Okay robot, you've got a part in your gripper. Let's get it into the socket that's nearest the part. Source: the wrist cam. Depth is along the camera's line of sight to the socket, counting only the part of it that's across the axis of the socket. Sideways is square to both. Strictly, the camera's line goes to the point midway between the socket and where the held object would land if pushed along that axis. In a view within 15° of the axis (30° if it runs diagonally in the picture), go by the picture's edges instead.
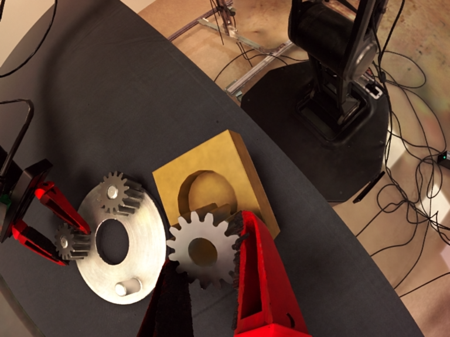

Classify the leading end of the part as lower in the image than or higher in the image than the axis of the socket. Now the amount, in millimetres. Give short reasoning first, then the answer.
Leading end at (221, 238), socket at (205, 204)
Gap along the axis ≈ 9.6 mm
Pushed straight in, it lands at (227, 233)
Its miss has a component of 36.2 px toward the bottom of the picture
Scale that way ≈ 1.59 px/mm
Offset = 36.2 / 1.59 = 22.8 mm
So: lower, 22.8 mm
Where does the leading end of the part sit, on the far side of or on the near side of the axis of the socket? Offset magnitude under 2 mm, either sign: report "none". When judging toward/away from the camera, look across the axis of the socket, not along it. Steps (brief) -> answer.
Leading end at (221, 238), socket at (205, 204)
Gap along the axis ≈ 9.6 mm
Pushed straight in, it lands at (227, 233)
Its miss has a component of 8.7 px to the near side
Scale that way ≈ 1.39 px/mm
Offset = 8.7 / 1.39 = 6.3 mm
So: near side
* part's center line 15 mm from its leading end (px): (210, 246)
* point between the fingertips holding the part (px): (214, 240)
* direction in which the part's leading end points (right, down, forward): [0.34, -0.01, 0.94]
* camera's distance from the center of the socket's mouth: 14.6 cm
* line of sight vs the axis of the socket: 31°
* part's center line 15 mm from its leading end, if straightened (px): (208, 245)
